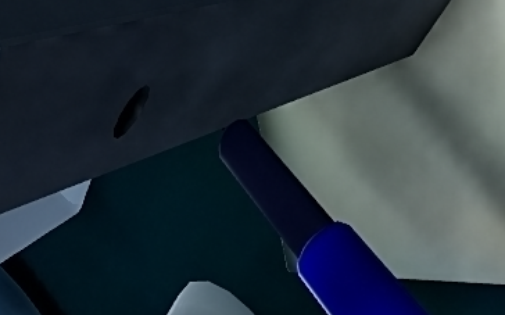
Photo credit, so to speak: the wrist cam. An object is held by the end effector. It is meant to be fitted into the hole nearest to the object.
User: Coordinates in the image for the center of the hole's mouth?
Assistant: (131, 112)
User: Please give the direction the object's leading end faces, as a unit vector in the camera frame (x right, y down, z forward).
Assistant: [-0.63, -0.73, 0.26]
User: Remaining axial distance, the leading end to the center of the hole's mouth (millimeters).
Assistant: 6.8 mm
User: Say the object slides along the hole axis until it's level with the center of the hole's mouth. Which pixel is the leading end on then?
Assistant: (189, 92)
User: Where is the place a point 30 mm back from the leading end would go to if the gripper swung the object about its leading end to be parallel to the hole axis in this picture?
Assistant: (387, 295)
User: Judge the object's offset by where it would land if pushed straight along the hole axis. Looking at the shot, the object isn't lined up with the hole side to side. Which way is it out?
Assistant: Right
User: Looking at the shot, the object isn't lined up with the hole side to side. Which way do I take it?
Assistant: Left
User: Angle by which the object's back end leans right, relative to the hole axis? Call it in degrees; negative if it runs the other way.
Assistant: -5
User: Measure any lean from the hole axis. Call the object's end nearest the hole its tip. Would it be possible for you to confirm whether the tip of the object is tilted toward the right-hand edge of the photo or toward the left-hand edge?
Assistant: It is tilted toward the right-hand edge.
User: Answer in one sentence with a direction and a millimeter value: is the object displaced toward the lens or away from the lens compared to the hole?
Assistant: It is displaced 6.7 mm away from the lens.
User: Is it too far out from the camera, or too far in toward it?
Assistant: Too far out from the camera, 6.7 mm.
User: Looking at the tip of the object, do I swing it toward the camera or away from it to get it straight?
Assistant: Toward
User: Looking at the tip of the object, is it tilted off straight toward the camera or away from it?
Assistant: Away
